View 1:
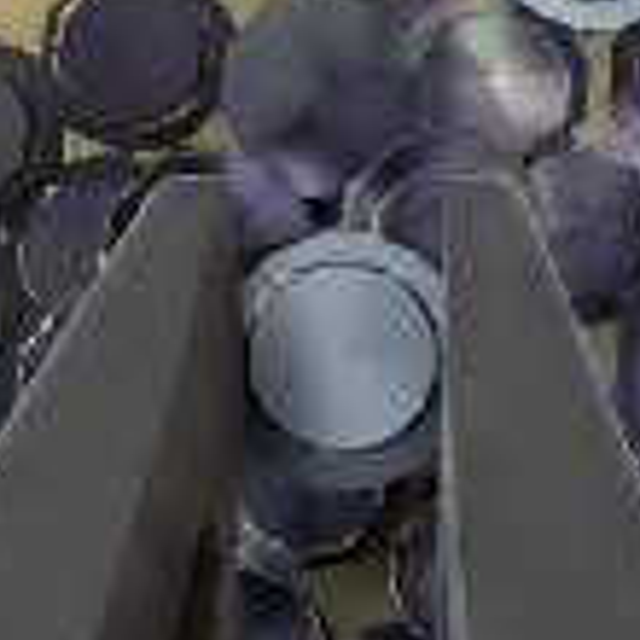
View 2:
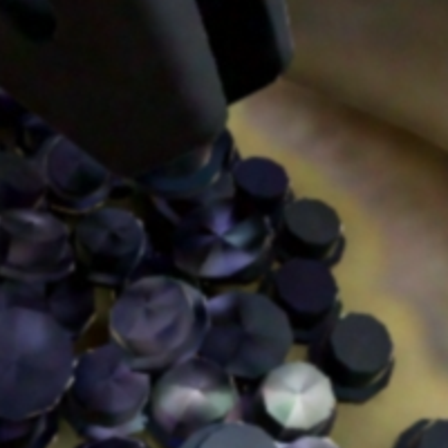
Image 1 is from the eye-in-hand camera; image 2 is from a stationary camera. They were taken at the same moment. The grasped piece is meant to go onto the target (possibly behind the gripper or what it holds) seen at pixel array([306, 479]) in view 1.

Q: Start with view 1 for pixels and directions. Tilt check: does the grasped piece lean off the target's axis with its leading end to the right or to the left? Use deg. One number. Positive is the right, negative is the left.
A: 0
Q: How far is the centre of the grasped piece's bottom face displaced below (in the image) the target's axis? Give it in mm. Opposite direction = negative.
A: -8.8
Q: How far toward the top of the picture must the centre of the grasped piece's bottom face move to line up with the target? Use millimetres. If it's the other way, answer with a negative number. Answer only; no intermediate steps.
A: -8.8
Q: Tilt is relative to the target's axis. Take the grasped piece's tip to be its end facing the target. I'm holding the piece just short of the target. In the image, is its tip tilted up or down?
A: Down
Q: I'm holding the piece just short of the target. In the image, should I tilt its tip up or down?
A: Up
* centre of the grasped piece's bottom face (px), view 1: (345, 363)
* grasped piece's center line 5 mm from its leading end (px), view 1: (342, 357)
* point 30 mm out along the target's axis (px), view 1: (272, 558)
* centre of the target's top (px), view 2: (110, 230)
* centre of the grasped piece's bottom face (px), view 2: (162, 151)
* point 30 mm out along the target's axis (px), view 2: (120, 44)
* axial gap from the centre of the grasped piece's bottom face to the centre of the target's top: 21.9 mm
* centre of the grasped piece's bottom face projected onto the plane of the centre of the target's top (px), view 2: (144, 277)
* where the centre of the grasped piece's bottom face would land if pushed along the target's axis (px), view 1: (358, 337)
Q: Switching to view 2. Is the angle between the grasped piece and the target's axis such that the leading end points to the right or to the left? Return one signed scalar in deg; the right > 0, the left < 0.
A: -6
